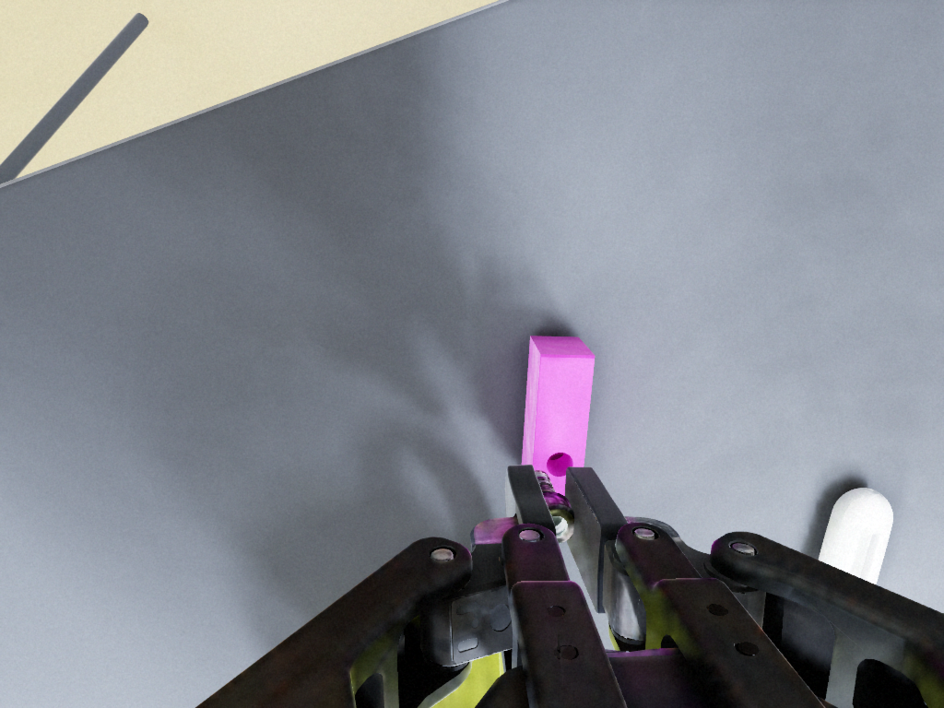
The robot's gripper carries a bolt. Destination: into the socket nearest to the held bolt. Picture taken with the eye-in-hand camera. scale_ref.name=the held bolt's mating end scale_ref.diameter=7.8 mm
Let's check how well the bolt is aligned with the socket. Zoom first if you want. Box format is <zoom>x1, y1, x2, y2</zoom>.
<zoom>500, 410, 620, 530</zoom>
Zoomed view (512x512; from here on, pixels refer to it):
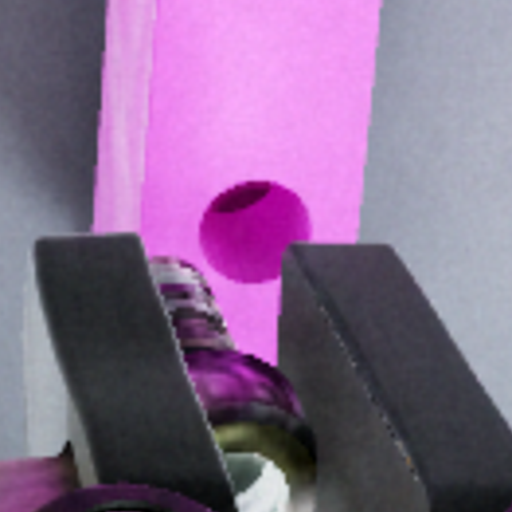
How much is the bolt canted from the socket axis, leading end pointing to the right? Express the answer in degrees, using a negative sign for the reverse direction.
-2
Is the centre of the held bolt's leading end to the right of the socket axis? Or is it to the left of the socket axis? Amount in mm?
8.5 mm left
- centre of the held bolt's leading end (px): [158, 303]
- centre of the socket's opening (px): [255, 232]
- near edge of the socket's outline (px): [238, 183]
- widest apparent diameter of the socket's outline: 115 px
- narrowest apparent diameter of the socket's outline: 102 px
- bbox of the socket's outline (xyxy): [198, 180, 312, 283]
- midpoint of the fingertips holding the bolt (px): [197, 375]
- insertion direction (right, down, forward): [-0.04, -0.28, 0.96]
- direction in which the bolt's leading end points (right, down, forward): [-0.09, -0.30, 0.95]
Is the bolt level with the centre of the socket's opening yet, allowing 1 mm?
no
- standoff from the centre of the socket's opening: 5.1 mm
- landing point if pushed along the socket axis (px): [148, 269]
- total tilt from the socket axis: 3°
